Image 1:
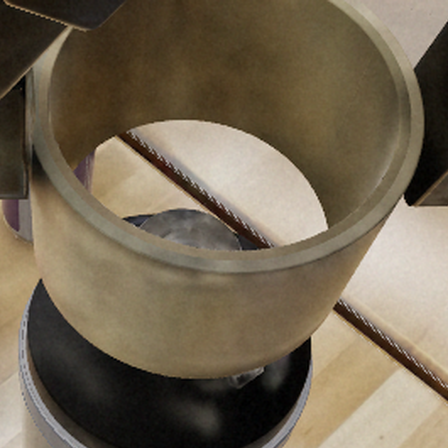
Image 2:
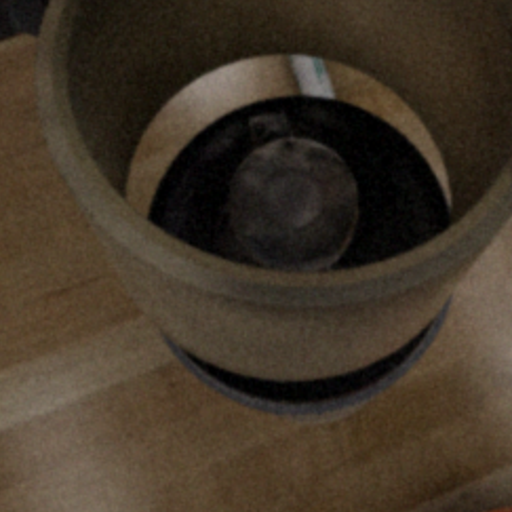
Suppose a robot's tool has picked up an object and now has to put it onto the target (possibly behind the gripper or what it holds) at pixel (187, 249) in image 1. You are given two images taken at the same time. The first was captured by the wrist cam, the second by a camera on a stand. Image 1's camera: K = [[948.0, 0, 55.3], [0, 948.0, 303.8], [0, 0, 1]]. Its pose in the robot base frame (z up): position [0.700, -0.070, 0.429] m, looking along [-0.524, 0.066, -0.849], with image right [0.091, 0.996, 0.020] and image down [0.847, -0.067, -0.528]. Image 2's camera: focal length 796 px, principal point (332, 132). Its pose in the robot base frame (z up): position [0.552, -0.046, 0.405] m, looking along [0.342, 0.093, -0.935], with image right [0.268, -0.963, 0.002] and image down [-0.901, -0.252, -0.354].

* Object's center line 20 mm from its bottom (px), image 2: (295, 142)
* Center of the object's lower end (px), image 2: (291, 192)
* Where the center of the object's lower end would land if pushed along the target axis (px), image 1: (186, 247)
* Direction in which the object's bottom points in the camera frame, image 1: [0.02, 0.42, 0.91]
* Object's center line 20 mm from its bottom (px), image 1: (201, 181)
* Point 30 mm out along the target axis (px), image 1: (210, 154)
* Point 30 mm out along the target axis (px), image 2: (283, 138)
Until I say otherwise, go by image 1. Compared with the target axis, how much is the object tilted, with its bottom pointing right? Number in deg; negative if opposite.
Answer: 0
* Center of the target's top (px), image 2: (292, 196)
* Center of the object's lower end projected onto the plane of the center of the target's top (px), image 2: (292, 199)
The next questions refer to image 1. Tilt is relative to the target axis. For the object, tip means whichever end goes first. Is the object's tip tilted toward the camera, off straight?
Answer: No.
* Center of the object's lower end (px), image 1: (189, 233)
